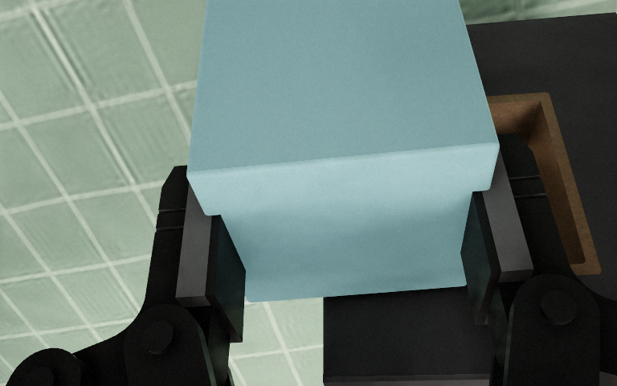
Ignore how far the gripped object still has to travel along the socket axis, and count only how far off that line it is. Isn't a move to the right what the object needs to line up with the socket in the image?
Yes
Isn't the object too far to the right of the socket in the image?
No
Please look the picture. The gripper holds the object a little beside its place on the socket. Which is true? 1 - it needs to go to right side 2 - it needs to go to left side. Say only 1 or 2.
1
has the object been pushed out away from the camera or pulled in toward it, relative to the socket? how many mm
pulled in toward the camera, 12 mm
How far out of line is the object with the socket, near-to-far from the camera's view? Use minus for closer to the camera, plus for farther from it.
-12 mm
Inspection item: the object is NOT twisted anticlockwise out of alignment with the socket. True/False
False
